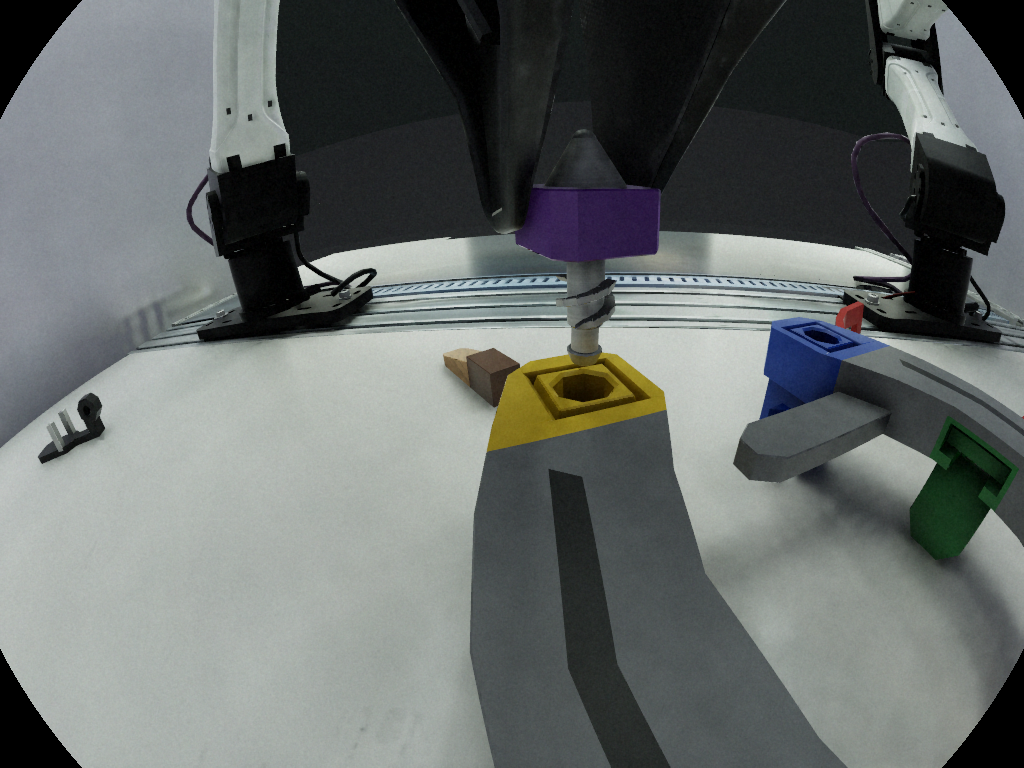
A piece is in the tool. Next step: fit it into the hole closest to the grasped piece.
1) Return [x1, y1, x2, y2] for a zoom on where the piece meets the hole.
[480, 200, 710, 430]
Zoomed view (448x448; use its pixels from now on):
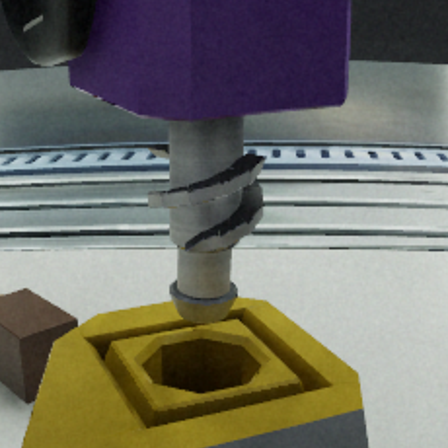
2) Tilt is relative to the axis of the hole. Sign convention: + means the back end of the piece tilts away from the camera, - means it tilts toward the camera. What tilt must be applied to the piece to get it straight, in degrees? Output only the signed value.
+3
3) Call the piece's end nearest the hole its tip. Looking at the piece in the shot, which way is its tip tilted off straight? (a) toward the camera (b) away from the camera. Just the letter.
b
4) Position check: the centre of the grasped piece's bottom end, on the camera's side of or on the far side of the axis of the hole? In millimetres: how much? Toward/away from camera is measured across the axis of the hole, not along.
far side, 0.4 mm
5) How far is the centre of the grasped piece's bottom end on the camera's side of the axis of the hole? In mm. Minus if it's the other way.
-0.4
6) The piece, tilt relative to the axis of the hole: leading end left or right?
left
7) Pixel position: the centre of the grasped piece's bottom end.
[202, 313]
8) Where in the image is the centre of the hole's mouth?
[201, 358]
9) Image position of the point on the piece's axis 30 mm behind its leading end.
[206, 17]
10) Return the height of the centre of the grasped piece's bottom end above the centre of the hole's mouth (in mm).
5.1 mm
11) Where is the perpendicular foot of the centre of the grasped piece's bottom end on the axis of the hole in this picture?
[201, 314]
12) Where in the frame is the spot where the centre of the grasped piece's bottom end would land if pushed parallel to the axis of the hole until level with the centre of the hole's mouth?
[203, 356]
